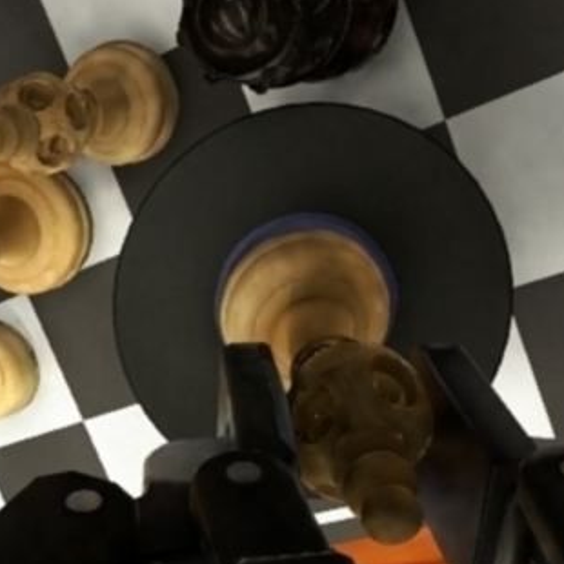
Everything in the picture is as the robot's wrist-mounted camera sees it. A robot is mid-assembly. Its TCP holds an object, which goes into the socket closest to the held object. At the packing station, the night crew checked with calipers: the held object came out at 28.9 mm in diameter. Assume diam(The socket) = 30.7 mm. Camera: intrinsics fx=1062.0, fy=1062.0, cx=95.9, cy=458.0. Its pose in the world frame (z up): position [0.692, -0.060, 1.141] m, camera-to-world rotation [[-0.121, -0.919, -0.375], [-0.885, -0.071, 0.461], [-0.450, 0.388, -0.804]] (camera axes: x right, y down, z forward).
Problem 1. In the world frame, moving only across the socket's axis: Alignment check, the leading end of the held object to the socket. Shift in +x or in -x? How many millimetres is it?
0.6 mm +x
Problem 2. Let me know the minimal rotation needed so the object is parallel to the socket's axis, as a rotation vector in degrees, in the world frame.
[-11, 24, 10]
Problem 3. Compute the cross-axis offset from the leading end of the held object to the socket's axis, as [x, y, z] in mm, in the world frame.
[0.6, -0.3, -0.2]
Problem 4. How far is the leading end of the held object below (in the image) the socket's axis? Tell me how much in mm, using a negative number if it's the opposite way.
0.6
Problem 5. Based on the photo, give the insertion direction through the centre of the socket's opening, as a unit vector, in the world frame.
[-0.30, 0.25, -0.92]
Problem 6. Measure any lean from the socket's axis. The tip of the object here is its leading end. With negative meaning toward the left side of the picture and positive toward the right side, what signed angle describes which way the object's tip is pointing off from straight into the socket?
-12°
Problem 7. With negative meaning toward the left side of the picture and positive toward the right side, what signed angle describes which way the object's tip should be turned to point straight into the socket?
+12°
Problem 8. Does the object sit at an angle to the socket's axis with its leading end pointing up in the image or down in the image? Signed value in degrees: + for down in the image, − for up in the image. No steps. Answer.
-25
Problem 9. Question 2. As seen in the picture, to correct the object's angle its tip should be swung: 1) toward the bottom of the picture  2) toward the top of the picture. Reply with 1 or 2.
1
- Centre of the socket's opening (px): (304, 304)
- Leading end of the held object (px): (300, 305)
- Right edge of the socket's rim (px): (390, 303)
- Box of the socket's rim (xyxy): [221, 220, 389, 386]
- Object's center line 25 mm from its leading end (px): (327, 368)
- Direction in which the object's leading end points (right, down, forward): [0.00, -0.52, 0.86]
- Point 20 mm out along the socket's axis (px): (299, 299)
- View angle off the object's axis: 25 deg
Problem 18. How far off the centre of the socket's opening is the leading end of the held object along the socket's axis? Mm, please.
Can't tell exactly when looking along the axis: about 3 to 24 mm. A side view would settle it.
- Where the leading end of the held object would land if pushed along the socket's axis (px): (302, 307)
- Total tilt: 28 deg
